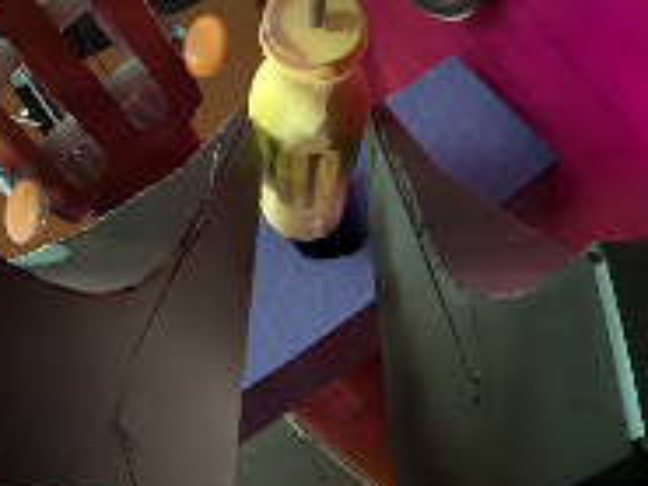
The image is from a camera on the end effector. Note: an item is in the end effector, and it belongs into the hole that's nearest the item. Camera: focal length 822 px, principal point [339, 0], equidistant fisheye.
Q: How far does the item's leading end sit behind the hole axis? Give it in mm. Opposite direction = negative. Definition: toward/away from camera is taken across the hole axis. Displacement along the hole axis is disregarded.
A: 1.2
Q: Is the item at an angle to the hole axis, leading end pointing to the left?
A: yes
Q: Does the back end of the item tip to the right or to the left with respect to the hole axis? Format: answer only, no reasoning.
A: right
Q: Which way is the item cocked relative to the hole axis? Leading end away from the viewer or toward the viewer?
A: away
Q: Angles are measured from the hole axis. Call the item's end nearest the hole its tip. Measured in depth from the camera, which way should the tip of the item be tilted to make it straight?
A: Toward the camera
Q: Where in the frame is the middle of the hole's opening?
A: [328, 217]
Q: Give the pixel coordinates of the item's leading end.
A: [303, 205]
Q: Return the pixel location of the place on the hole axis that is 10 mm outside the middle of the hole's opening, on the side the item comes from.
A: [324, 198]
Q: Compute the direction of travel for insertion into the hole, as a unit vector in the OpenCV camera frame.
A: [0.08, 0.63, 0.77]
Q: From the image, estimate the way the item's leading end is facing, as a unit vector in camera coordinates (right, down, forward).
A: [-0.06, 0.61, 0.79]
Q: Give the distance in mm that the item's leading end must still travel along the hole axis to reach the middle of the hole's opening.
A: 6.7 mm
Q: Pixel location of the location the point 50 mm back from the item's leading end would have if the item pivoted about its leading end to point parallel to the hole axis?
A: [268, 74]
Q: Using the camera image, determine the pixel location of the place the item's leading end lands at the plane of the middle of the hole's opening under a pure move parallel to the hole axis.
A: [306, 217]
